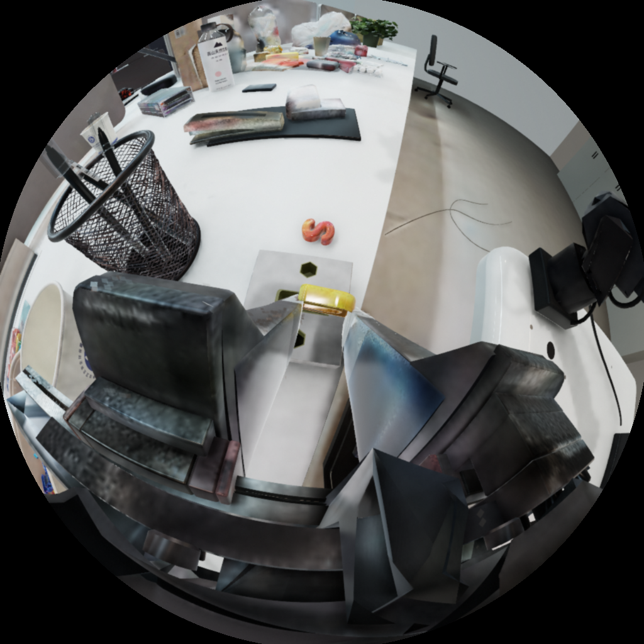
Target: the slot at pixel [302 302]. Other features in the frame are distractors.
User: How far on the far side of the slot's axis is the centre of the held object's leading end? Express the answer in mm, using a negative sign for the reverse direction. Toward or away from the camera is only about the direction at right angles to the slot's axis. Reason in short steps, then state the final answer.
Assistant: Bottom at [323, 305], slot at [302, 302]
Gap along the axis ≈ 16.2 mm
Pushed straight in, it lands at [322, 315]
Its miss has a component of 13.2 px towards the camera
Scale that way ≈ 1.74 px/mm
Offset = 13.2 / 1.74 = 7.6 mm
=> -7.6
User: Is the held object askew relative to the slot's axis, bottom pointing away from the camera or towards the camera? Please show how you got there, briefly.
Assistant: Bottom at [323, 305]
20 mm back along its center line: [329, 296]
If it were straight, that would be at [326, 289]
The difference has a component of 7.1 px towards the camera
At about 2.39 px/mm, that's 7.1 / 2.39 = 3.0 mm
Its upper end leans asin(3.0 / 20) = 9° that way, so its bottom points away from the camera
=> Away
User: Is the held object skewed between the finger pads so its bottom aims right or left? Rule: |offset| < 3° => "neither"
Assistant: neither
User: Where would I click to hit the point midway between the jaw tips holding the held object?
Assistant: [323, 311]
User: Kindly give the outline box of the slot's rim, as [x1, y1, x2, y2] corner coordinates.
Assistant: [276, 290, 328, 314]
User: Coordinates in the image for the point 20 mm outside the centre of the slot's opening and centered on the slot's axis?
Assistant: [300, 287]
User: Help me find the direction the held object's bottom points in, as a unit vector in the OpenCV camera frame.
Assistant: [-0.11, 0.11, 0.99]
